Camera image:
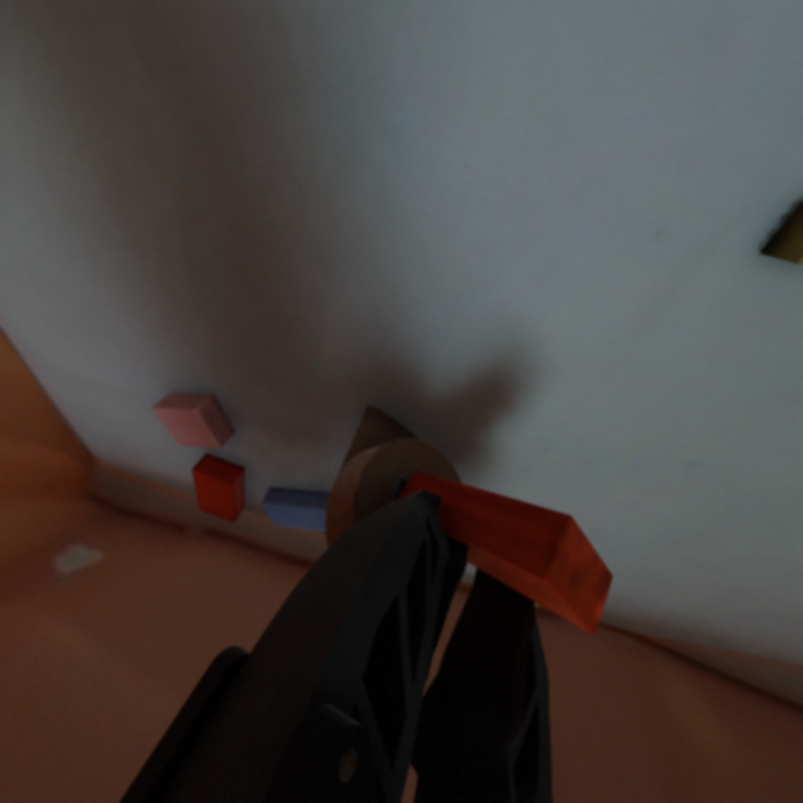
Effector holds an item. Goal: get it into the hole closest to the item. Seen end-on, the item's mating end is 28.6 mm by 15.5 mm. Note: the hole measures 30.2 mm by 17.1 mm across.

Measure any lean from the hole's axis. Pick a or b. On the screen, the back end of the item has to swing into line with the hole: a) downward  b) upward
b
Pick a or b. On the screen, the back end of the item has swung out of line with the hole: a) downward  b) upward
a
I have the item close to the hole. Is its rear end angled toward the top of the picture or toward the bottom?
Bottom
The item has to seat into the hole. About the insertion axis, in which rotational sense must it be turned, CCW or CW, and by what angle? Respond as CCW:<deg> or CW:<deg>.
CCW:8
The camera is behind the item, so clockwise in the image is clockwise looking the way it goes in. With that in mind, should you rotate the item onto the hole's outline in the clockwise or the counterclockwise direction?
Rotate it in the counterclockwise direction.
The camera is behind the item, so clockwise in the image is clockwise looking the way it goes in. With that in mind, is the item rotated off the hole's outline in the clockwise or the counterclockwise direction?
It's rotated off in the clockwise direction.
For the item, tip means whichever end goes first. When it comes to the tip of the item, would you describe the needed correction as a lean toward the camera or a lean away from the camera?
Toward
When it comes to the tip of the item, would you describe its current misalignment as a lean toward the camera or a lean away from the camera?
Away
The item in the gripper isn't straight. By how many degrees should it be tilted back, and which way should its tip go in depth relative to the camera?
8°, tip toward the camera
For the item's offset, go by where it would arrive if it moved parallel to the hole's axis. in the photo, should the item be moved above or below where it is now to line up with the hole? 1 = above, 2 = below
2
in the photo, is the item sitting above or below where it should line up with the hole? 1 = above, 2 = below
1
